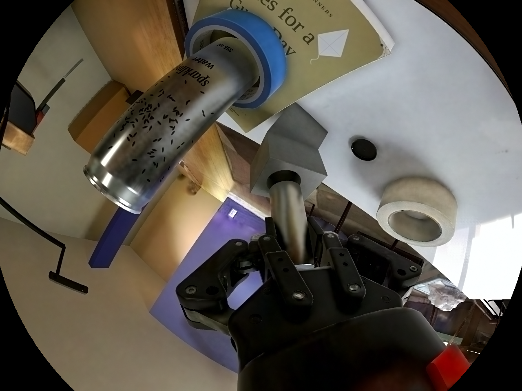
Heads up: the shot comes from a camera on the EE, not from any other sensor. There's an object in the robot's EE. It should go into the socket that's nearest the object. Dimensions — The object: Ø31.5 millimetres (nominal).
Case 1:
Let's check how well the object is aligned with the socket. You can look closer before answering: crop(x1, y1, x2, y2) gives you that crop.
crop(210, 160, 350, 300)
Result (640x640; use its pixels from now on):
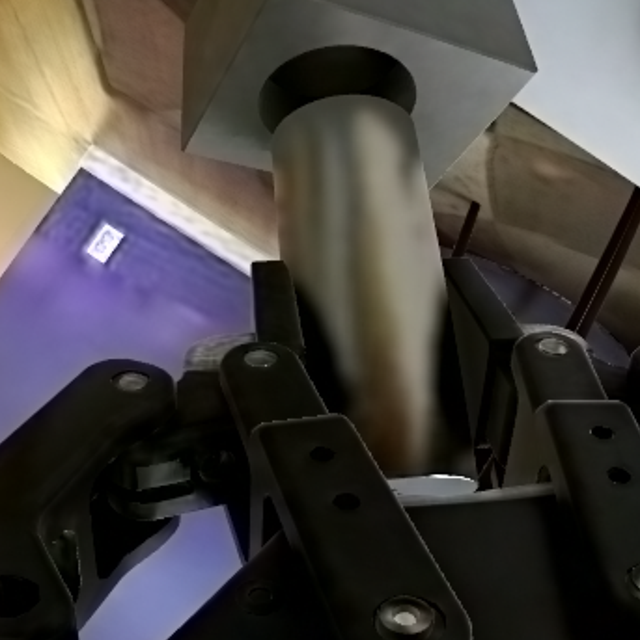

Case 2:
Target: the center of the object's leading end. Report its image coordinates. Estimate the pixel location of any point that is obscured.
(343, 141)

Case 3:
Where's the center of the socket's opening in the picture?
(337, 102)

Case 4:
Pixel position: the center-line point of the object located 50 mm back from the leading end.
(372, 356)

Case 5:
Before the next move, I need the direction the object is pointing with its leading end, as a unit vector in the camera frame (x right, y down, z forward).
[-0.04, -0.81, 0.58]

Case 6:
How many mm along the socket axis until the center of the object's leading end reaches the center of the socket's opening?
5 mm

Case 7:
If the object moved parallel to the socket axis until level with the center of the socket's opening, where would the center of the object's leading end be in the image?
(341, 123)

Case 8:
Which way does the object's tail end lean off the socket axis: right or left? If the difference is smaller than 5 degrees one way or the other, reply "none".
none

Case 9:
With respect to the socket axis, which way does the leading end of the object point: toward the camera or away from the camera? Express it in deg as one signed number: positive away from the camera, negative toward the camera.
-3

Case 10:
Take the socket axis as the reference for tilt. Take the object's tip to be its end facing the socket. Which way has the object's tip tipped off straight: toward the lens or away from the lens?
Toward the lens, by 3°.

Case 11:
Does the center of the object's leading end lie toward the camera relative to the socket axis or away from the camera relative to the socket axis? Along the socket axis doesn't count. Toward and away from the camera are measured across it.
away

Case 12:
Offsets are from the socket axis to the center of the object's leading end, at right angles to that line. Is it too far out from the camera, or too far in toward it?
Too far out from the camera, 7 mm.
